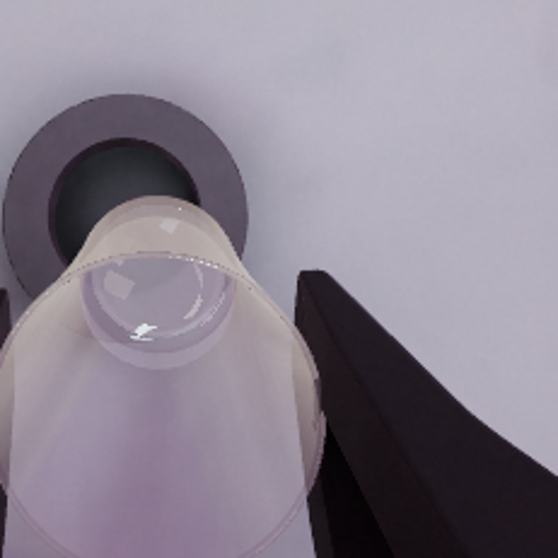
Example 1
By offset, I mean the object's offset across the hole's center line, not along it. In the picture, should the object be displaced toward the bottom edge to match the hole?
No

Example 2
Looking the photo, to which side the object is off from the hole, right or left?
Right

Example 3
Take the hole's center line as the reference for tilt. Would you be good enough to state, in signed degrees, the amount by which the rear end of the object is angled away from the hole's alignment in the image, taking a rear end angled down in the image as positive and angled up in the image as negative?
+16°
